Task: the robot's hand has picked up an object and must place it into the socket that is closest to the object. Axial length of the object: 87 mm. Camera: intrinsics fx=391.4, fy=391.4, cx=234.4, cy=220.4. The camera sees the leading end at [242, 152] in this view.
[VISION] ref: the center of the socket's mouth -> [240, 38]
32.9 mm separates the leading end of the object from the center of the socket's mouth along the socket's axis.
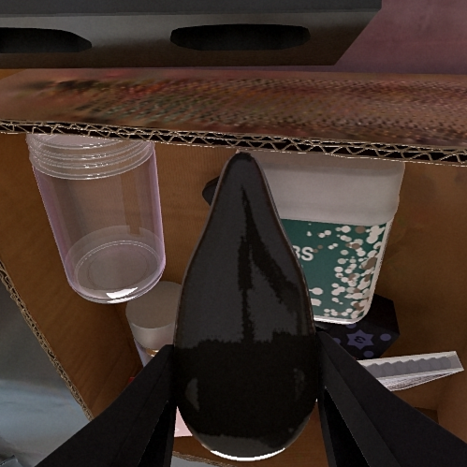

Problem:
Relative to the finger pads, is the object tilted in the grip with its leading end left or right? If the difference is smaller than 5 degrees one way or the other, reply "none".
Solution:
none
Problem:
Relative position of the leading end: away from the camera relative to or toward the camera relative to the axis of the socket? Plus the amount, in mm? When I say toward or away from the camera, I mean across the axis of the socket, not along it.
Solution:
Toward, 2.3 mm
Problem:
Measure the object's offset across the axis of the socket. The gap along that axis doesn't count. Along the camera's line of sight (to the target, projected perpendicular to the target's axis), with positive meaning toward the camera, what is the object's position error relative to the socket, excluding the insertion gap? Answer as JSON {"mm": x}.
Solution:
{"mm": 2.3}
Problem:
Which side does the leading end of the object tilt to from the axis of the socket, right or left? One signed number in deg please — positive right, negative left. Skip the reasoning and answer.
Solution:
-1
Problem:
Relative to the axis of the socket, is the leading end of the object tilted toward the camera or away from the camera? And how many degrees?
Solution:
Away, 11 degrees
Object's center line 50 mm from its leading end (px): [244, 323]
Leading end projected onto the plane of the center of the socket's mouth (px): [242, 35]
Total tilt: 11 degrees
